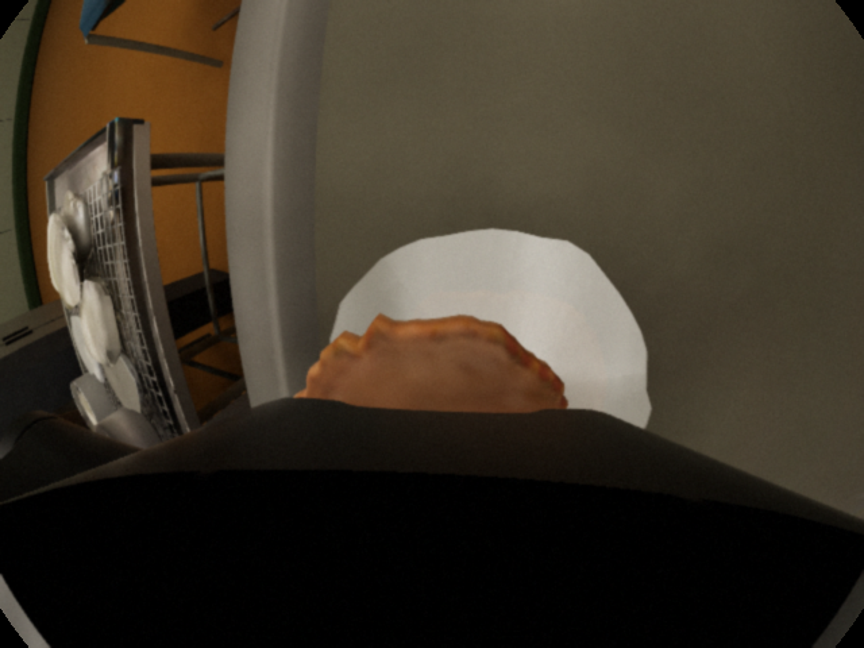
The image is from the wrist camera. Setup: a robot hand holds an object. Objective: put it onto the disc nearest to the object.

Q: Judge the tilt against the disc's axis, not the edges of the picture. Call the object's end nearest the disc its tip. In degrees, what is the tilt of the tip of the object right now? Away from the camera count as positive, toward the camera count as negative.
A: -14°
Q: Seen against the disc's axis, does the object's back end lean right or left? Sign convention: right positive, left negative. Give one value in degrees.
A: 16
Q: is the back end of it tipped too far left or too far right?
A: right
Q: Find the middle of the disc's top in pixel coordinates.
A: (485, 399)
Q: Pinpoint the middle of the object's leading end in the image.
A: (431, 417)
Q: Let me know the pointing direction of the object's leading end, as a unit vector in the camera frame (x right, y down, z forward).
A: [0.03, -0.61, 0.79]
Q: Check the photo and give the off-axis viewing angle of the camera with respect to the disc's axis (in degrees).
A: 33
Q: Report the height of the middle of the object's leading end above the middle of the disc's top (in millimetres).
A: 20.9
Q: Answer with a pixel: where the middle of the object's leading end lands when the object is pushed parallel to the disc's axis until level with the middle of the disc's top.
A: (444, 388)
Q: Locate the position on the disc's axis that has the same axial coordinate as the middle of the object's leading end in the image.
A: (478, 430)
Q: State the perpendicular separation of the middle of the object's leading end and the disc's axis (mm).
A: 17.0
